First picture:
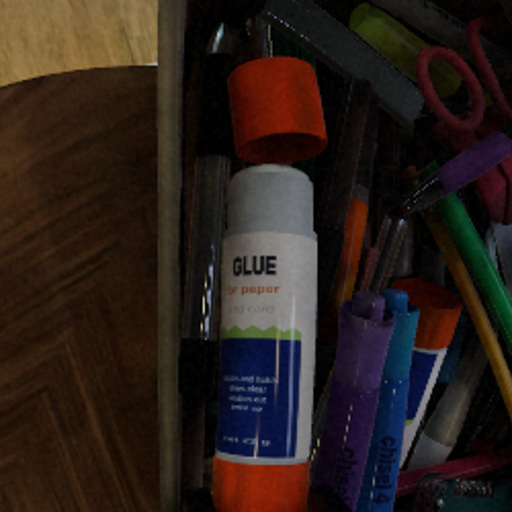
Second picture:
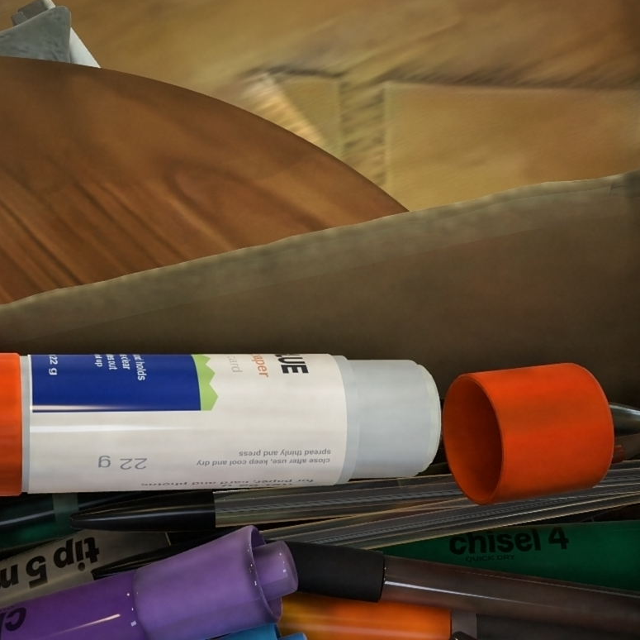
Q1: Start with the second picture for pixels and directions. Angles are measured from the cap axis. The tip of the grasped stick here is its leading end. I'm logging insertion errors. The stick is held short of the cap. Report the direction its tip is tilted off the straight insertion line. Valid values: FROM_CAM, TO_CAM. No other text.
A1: TO_CAM
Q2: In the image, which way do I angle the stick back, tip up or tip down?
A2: Tip up
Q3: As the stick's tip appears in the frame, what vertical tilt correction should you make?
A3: Tip tilted up
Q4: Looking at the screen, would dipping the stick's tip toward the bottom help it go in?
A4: No
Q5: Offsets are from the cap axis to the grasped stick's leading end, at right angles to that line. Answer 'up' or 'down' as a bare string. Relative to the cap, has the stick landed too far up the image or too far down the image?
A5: up
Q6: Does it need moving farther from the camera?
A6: No.
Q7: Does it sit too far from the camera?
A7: Yes.
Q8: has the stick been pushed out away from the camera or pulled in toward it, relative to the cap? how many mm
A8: pushed out away from the camera, 1.4 mm
